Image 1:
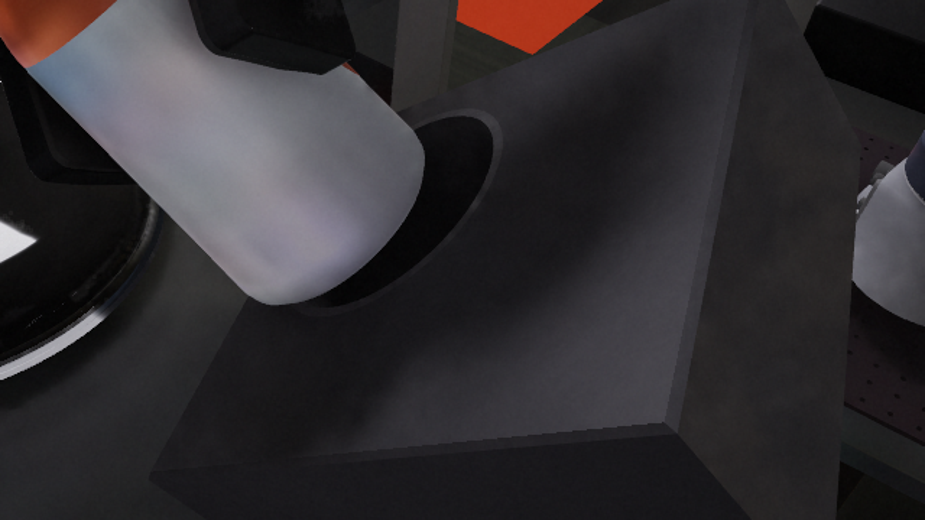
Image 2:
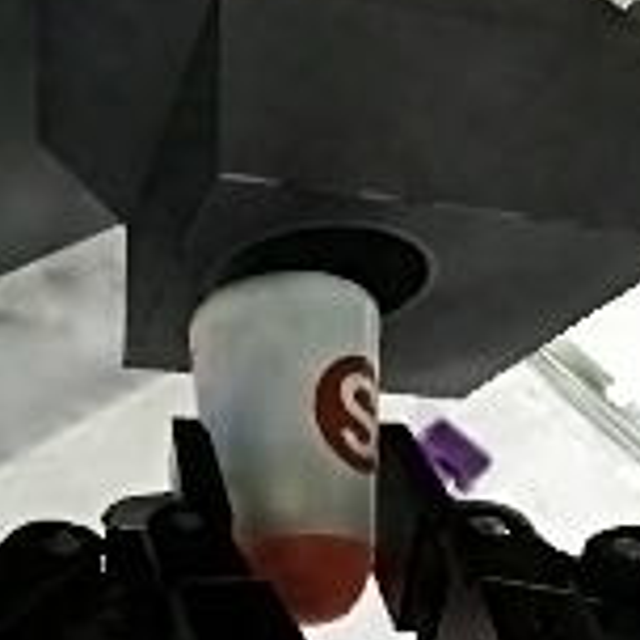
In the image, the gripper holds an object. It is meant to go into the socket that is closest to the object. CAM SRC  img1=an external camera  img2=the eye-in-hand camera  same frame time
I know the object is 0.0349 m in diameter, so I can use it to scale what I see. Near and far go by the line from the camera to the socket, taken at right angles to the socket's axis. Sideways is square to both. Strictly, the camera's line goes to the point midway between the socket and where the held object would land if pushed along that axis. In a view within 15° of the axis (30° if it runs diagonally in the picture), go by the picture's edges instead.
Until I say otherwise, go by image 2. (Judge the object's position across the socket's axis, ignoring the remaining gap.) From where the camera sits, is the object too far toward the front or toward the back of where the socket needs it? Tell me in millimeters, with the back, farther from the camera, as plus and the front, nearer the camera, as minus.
+2.6 mm
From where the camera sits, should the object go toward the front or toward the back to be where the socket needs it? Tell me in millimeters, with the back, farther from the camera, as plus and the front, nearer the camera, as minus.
-2.6 mm
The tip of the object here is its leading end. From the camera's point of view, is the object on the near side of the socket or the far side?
The far side.
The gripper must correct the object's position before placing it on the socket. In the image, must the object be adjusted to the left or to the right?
To the right
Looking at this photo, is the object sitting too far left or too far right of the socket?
It's sitting too far left.
